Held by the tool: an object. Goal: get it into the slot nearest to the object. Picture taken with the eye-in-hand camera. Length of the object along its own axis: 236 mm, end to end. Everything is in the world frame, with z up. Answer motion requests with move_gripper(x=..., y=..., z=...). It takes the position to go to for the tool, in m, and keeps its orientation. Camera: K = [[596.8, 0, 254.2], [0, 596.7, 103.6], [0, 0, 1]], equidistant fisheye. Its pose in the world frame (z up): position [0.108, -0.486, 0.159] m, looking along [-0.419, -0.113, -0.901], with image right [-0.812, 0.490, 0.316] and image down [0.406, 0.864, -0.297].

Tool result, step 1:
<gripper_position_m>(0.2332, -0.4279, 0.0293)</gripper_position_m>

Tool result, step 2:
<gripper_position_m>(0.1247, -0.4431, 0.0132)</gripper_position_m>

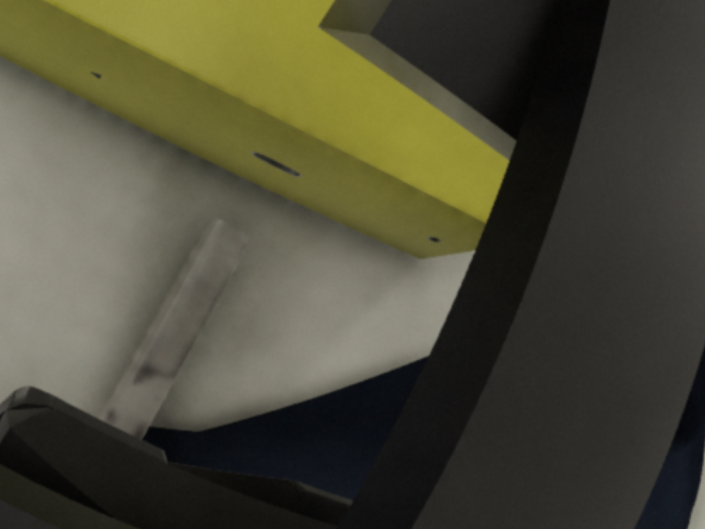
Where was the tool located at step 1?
(0.2332, -0.4279, 0.0293)
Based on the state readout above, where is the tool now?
(0.1247, -0.4431, 0.0132)
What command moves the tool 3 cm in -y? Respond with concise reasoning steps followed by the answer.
Now at (0.1247, -0.4431, 0.0132)
Move by (0.0000, -0.0300, 0.0000)
x: 0.1247 + 0.0000 = 0.1247
y: -0.4431 - 0.0300 = -0.4731
z: 0.0132 + 0.0000 = 0.0132
=> move_gripper(x=0.1247, y=-0.4731, z=0.0132)
